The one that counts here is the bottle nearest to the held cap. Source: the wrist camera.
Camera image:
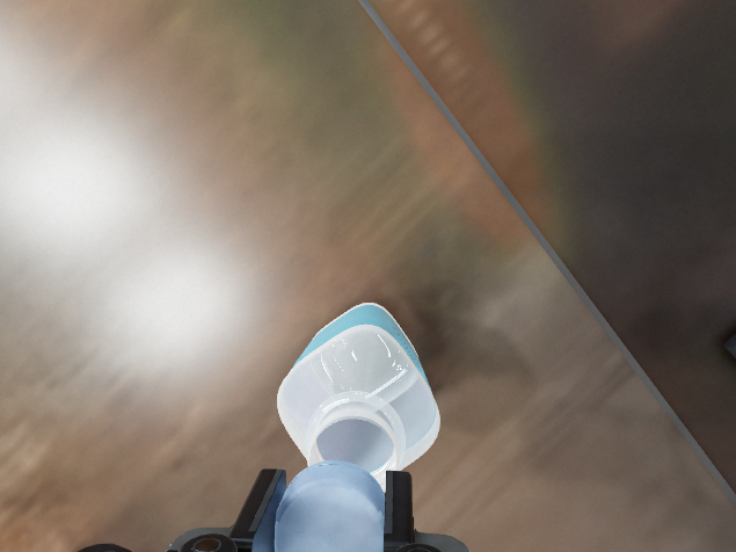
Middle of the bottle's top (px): (353, 460)
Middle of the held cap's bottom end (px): (334, 513)
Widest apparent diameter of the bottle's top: 92 px
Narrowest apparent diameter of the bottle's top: 89 px
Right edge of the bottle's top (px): (399, 467)
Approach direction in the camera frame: [0.01, -0.05, 1.00]
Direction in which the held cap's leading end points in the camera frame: [0.03, 0.02, 1.00]
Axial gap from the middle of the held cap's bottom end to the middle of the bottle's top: 4.1 mm
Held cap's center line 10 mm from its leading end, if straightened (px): (332, 531)
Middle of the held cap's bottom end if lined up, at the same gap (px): (352, 466)
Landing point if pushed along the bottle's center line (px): (335, 507)
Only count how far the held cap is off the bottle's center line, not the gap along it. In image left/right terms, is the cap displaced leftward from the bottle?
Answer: Yes
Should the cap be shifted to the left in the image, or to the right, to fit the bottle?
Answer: It should be shifted to the right.
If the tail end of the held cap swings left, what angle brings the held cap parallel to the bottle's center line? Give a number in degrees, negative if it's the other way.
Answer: -2
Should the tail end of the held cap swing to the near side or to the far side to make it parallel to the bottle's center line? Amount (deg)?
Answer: 4 degrees to the far side
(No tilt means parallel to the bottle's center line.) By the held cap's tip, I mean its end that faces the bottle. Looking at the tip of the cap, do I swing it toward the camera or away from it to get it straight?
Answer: Toward
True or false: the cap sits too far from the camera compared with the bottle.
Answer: True
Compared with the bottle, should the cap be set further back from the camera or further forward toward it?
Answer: Further forward
